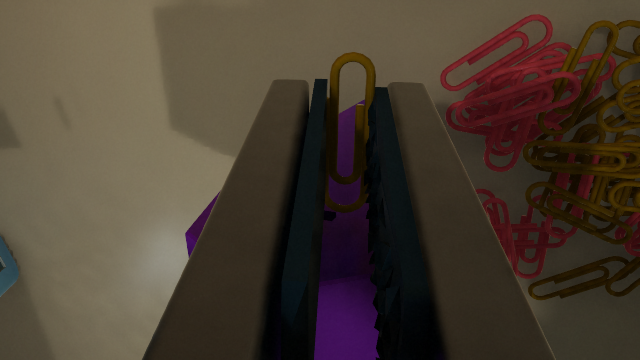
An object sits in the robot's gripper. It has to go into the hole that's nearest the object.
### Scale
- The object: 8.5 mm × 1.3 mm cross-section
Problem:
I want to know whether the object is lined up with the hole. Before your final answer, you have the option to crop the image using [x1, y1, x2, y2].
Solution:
[250, 0, 520, 270]
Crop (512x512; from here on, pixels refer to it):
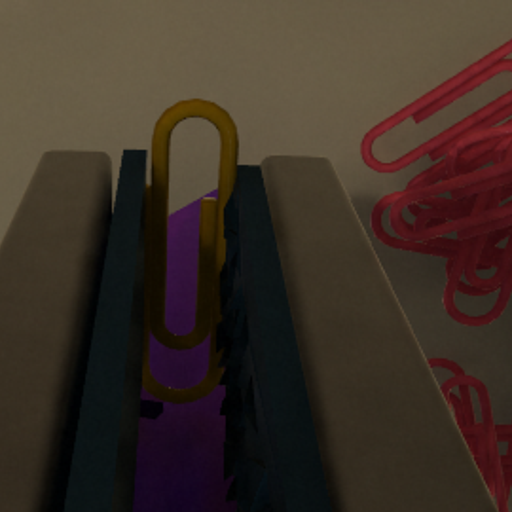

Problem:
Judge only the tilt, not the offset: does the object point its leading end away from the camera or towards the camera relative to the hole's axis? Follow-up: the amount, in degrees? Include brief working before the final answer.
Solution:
If it were straight, the object would be seen about 56° from end-on
It's seen about 55° from end-on
Its back end leans 56 - 55 = 1° towards the camera, so its leading end points away from the camera
So: away, 1°

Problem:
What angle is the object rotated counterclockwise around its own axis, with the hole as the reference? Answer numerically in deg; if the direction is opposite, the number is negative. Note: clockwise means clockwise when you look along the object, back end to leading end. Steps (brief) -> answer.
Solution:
Across its leading end, its midline runs from [143, 401] to [211, 404]
Matched to the hole, that would run from [144, 397] to [210, 408]
So it's rolled about 11° counterclockwise
So: 11

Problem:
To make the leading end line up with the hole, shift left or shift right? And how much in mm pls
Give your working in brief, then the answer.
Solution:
Leading end at [177, 403], hole at [112, 403]
Gap along the axis ≈ 1.9 mm
Pushed straight in, it lands at [177, 420]
Its miss has a component of 64.4 px right
Scale that way ≈ 10.4 px/mm
Offset = 64.4 / 10.4 = 6.2 mm
So: left, 6.2 mm

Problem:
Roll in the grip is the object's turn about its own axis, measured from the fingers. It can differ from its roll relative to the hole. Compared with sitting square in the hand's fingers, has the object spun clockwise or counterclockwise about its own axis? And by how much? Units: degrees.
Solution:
clockwise, 2°

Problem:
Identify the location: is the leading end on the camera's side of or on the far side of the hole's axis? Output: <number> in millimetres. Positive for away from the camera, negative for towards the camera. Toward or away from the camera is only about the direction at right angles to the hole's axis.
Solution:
-2.8
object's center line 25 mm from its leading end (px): [186, 151]
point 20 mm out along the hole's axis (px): [109, 213]
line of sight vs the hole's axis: 56°
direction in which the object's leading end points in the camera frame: [-0.01, 0.85, 0.52]
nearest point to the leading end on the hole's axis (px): [112, 387]
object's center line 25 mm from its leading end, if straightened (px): [182, 149]
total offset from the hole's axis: 6.8 mm
